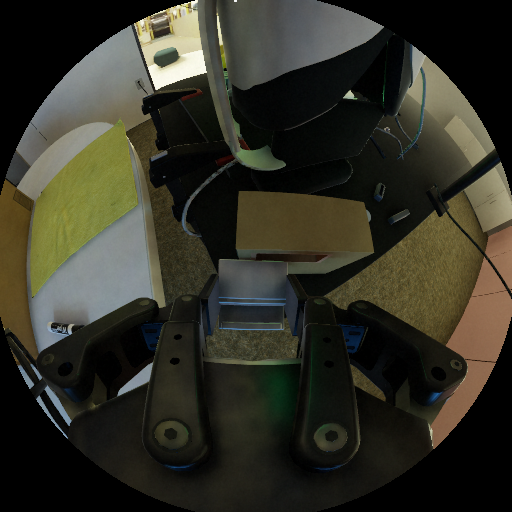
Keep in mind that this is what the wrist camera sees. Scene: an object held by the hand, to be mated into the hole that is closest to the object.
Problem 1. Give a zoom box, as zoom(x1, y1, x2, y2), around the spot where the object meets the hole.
zoom(100, 170, 350, 420)
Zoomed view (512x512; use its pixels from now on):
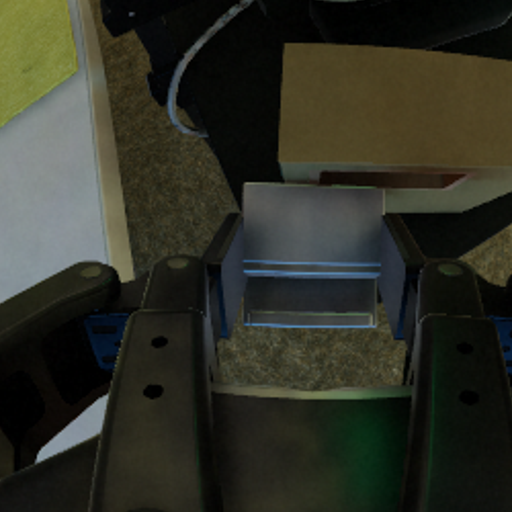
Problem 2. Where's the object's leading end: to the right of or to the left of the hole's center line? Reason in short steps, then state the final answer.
Leading end at (313, 193), hole at (390, 180)
Gap along the axis ≈ 2.9 mm
Pushed straight in, it lands at (313, 185)
Its miss has a component of 76.7 px to the left
Scale that way ≈ 3.16 px/mm
Offset = 76.7 / 3.16 = 24.3 mm
=> left
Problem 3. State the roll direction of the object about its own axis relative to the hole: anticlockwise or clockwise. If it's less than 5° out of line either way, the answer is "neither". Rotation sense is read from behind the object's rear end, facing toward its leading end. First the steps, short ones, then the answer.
Across its leading end, its midline runs from (247, 191) to (378, 195)
Matched to the hole, that would run from (247, 191) to (379, 195)
So it's rolled about 1° clockwise
=> neither
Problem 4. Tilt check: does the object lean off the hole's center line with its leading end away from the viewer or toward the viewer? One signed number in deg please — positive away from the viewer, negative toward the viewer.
8
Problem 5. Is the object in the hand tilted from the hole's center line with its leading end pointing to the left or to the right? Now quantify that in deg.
0°
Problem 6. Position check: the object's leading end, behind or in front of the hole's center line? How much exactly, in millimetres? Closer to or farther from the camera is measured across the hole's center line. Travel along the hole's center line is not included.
Hard to tell from this view: probably between 3.0 mm behind and 14.0 mm behind. A closer look or another angle would help.
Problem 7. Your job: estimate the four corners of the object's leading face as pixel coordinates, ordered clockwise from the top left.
(243, 180), (385, 185), (373, 204), (250, 200)
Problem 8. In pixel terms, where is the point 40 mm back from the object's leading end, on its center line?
(311, 320)
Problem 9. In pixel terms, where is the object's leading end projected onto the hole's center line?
(390, 190)
